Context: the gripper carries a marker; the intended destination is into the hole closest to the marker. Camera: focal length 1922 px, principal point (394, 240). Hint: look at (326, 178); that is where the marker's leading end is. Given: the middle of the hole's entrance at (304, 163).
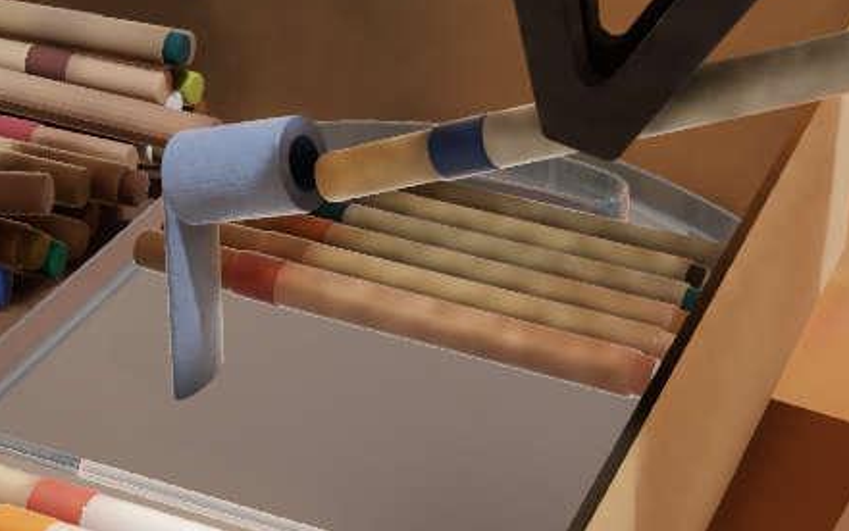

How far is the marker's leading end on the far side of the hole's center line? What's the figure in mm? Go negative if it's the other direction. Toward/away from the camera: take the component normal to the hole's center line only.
0

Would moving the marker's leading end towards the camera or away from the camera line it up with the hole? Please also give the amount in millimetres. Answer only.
0 mm

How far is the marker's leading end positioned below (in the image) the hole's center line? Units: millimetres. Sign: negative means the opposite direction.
3

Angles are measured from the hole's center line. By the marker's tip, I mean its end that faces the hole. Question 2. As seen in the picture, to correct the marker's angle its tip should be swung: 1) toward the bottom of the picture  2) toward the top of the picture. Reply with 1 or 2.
2

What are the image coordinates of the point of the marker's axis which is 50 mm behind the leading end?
(553, 128)

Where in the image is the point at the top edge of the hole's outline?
(301, 134)

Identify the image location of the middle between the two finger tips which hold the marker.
(582, 129)

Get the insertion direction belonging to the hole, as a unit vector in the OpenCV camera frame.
[-0.87, 0.09, 0.49]

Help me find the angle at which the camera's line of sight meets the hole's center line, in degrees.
58 degrees

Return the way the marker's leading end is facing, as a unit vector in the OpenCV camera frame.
[-0.85, 0.17, 0.50]

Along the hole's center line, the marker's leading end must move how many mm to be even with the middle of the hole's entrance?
4 mm

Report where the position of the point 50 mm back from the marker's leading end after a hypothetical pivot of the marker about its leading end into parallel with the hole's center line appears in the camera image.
(557, 151)
